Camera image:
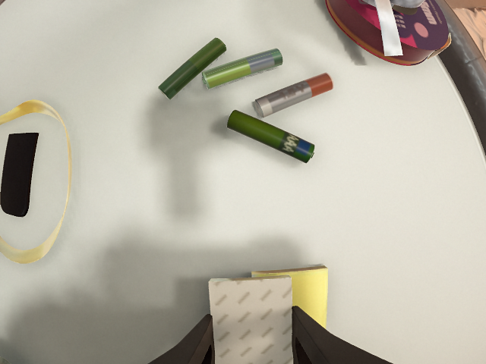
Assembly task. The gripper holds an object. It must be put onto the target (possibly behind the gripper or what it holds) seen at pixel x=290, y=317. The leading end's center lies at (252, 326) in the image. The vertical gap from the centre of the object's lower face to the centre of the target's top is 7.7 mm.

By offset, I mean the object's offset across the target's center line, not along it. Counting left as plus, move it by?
-19 mm
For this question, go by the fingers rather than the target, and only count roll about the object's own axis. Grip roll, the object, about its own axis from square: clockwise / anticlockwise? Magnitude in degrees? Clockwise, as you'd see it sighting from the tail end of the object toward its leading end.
1° anticlockwise
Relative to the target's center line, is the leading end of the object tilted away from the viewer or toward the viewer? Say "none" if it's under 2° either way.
away
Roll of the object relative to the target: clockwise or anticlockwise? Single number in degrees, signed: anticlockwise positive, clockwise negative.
1
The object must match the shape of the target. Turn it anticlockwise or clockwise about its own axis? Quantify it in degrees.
1° clockwise
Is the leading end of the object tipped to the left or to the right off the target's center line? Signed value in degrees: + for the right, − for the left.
-1
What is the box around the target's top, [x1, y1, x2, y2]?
[251, 269, 328, 358]
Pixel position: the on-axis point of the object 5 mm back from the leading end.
(252, 330)
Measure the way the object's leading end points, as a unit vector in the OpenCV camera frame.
[0.02, 0.21, 0.98]
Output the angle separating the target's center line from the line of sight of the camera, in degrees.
28
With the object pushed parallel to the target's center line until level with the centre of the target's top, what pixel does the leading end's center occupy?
(252, 319)
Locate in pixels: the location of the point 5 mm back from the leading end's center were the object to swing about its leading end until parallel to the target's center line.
(252, 331)
